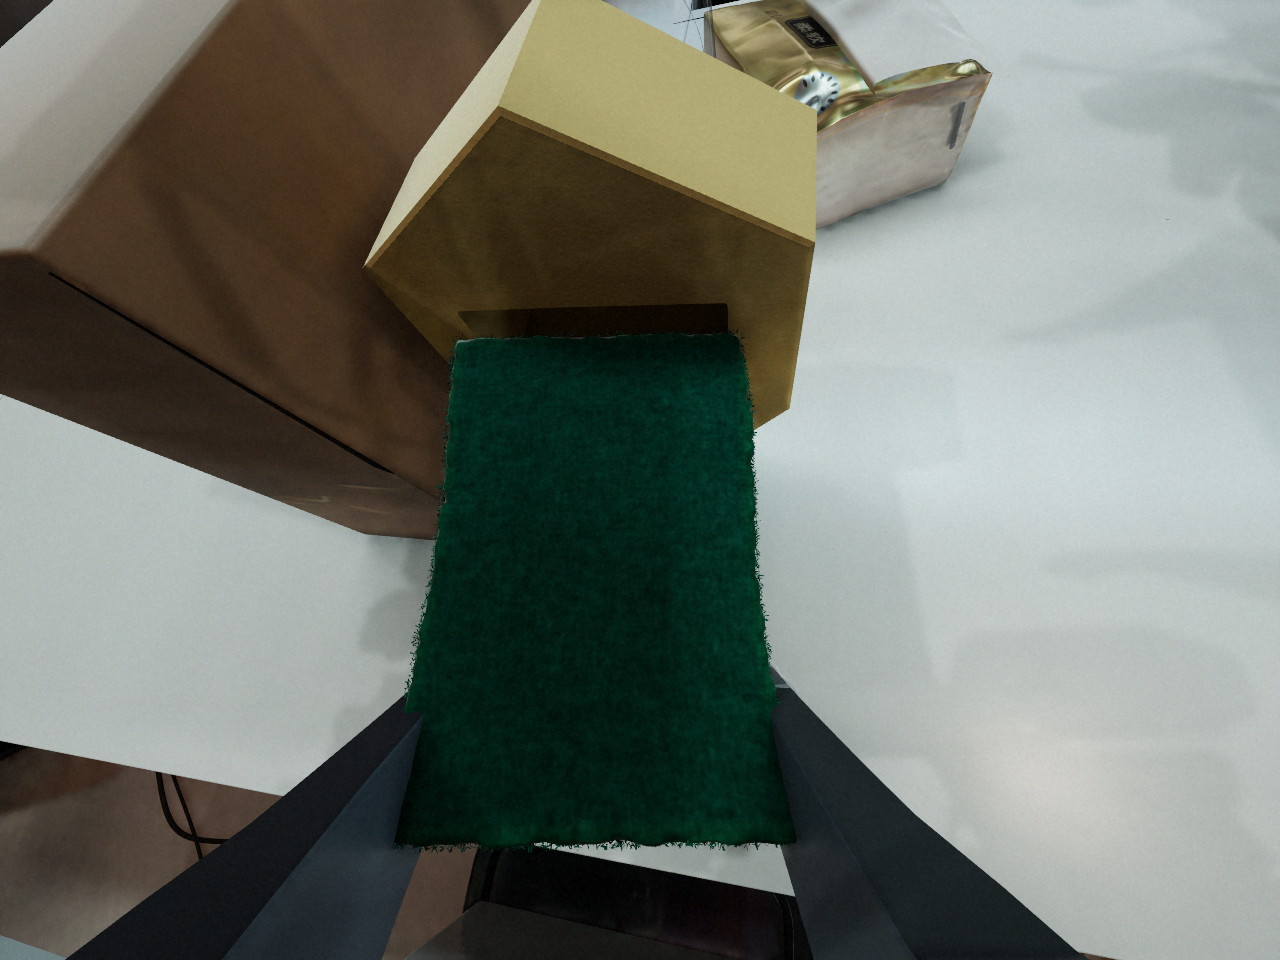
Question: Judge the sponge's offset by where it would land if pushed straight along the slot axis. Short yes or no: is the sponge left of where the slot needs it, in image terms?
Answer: No
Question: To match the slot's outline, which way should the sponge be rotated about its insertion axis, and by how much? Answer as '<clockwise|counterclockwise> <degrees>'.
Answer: counterclockwise 11
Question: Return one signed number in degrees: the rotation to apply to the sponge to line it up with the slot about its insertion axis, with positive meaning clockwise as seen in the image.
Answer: -11
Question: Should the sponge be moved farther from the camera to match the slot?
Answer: Yes
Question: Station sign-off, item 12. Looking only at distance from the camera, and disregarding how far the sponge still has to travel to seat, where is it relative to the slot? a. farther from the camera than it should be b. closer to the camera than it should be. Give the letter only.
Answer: b
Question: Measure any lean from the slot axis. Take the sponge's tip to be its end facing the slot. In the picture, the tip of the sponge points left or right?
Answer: left
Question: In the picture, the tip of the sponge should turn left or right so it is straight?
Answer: right
